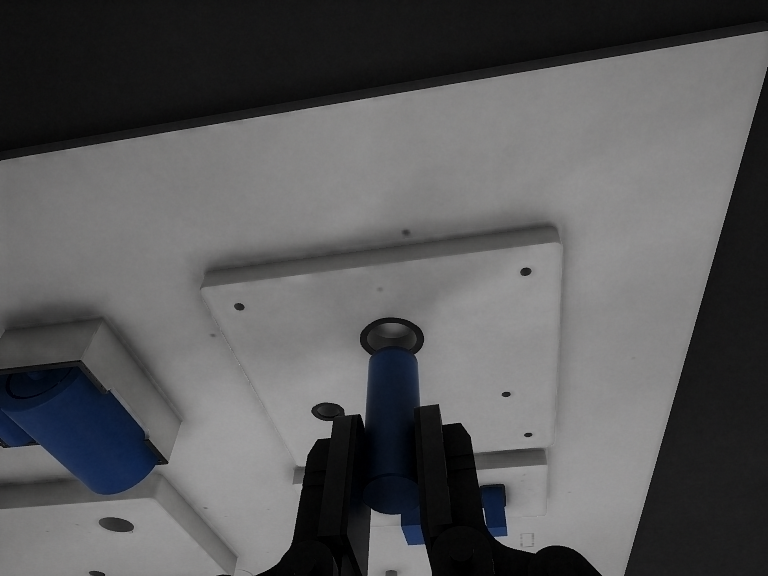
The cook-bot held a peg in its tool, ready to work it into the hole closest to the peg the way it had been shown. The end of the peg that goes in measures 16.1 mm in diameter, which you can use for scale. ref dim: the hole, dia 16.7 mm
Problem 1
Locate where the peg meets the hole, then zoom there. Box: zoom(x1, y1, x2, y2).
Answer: zoom(250, 236, 590, 576)
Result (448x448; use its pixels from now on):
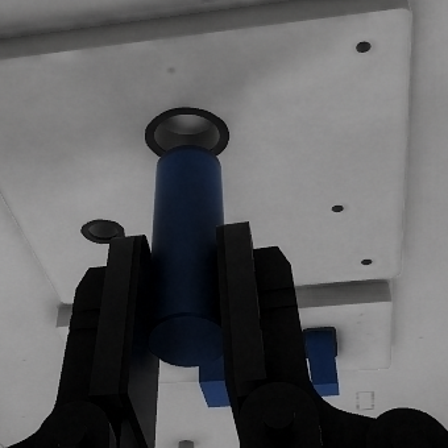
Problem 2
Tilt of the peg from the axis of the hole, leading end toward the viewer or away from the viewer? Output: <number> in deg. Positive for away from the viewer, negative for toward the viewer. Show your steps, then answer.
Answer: Leading end at (188,169)
50 mm back along its center line: (187,341)
If it were straight, that would be at (188,368)
The difference has a component of 22.4 px toward the viewer
At about 2.4 px/mm, that's 22.4 / 2.4 = 9.3 mm
Its back end leans asin(9.3 / 50) = 11° that way, so its leading end points away from the viewer
Answer: 11
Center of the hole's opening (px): (186,136)
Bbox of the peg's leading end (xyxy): [156, 143, 221, 193]
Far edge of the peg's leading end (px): (188,193)
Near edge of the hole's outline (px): (187,114)
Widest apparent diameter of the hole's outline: 65 px
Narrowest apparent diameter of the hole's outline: 43 px
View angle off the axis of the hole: 49 degrees
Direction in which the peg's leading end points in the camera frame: [0.02, -0.54, 0.84]
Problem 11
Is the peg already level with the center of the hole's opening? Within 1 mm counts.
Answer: No
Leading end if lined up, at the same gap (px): (186,170)
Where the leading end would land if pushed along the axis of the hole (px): (188,135)
